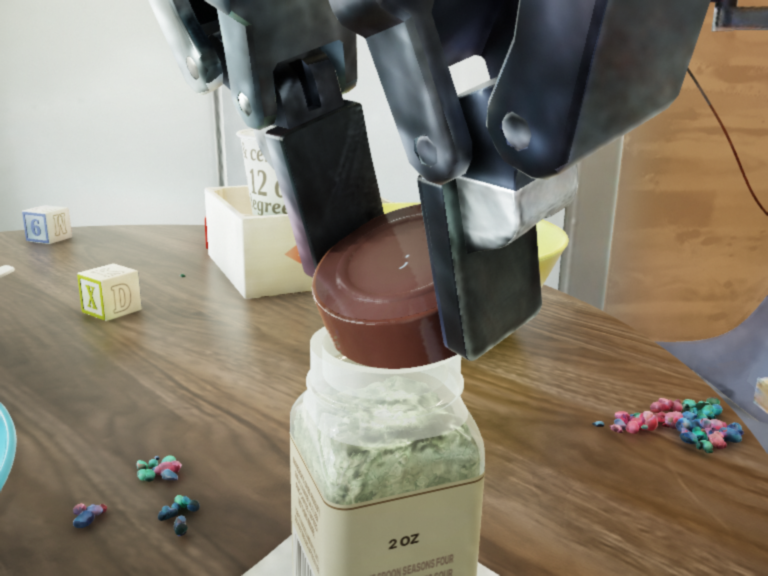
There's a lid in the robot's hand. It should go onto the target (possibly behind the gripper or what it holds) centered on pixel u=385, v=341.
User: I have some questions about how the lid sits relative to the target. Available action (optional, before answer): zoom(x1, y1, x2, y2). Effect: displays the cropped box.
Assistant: zoom(260, 140, 690, 570)
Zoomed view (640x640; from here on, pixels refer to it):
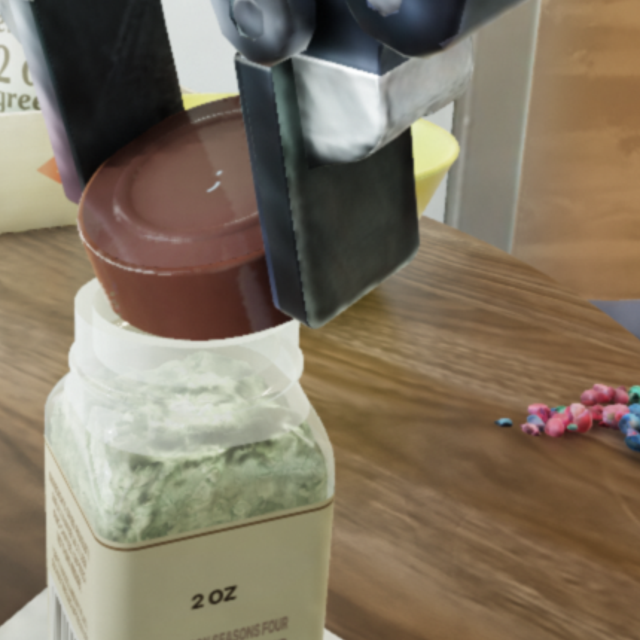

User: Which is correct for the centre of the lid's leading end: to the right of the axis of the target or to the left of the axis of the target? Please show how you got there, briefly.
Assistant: Leading end at [240, 237], target at [187, 299]
Gap along the axis ≈ 15.7 mm
Pushed straight on, it lands at [237, 332]
Its miss has a component of 51.0 px to the right
Scale that way ≈ 6.2 px/mm
Offset = 51.0 / 6.2 = 8.2 mm
Answer: right

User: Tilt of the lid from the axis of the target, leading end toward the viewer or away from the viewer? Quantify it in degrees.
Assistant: 18° away

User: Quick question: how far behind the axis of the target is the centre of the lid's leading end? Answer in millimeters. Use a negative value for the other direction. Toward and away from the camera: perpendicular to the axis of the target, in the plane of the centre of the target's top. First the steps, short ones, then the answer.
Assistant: Leading end at [240, 237], target at [187, 299]
Gap along the axis ≈ 15.7 mm
Pushed straight on, it lands at [237, 332]
Its miss has a component of 31.2 px toward the viewer
Scale that way ≈ 2.45 px/mm
Offset = 31.2 / 2.45 = 12.7 mm
Answer: -12.7

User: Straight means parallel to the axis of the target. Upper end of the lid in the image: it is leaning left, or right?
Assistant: left

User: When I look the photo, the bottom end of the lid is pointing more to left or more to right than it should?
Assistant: right

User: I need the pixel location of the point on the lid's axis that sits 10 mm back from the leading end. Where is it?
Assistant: [223, 184]

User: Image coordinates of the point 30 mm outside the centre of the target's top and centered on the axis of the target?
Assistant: [191, 124]

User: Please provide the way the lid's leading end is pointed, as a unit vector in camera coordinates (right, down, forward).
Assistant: [0.28, 0.78, 0.55]

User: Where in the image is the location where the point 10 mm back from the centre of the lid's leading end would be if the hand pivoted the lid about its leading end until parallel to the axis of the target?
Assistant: [243, 173]

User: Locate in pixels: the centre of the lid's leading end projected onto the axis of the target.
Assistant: [189, 210]
